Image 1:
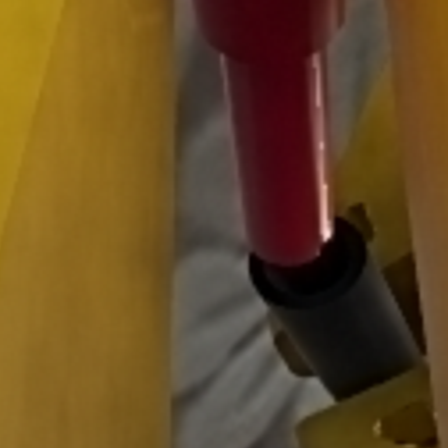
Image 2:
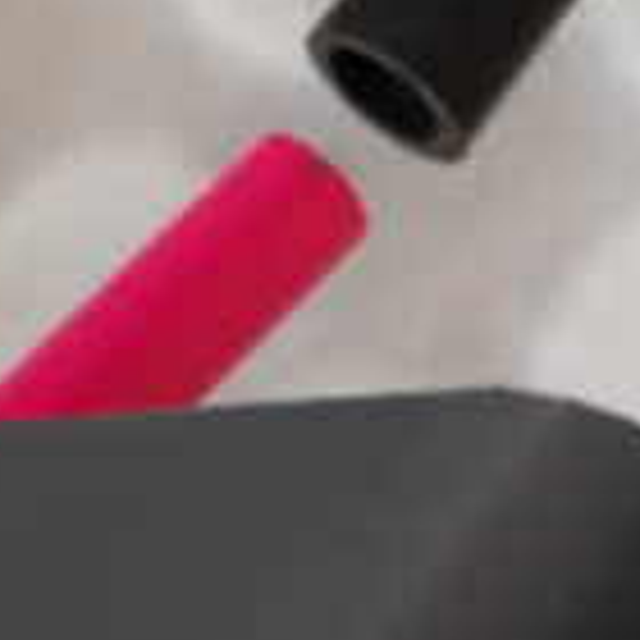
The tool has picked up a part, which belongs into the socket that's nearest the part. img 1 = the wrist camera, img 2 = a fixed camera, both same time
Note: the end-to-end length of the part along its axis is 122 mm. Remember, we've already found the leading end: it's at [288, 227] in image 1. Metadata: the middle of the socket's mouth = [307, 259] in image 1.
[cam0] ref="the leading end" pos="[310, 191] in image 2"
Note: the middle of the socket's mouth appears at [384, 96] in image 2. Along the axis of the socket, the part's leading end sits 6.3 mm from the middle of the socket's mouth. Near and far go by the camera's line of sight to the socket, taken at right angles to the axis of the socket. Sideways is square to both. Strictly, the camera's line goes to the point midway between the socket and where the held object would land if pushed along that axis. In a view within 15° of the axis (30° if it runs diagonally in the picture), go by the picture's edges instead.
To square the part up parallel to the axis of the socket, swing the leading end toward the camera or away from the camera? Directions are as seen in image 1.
Toward
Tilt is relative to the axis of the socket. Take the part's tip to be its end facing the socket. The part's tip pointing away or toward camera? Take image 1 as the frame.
away
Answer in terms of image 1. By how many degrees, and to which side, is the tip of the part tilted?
10° to the left
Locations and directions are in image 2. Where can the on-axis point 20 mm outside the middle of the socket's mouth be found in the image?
[136, 415]
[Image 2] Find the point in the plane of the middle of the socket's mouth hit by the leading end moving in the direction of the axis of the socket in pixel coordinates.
[384, 97]
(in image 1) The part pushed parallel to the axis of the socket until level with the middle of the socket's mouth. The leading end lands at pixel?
[306, 259]
